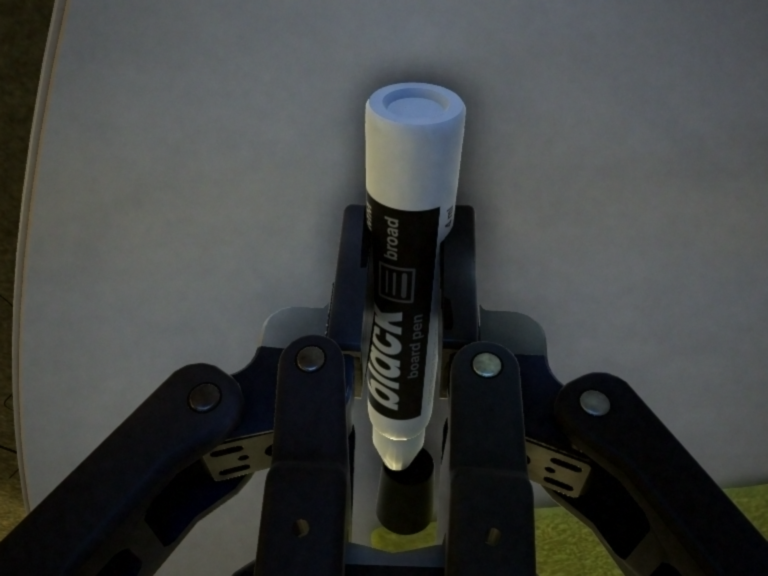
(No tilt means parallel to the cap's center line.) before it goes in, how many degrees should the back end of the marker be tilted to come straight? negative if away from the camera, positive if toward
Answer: -2°
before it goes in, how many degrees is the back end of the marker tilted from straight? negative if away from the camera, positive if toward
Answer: +2°
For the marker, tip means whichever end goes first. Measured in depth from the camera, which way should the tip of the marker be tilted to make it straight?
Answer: Toward the camera
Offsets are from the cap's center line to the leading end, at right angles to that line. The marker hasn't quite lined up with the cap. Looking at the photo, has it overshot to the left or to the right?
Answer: It has overshot to the left.
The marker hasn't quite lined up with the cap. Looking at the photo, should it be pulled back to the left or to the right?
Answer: It should be pulled back to the right.
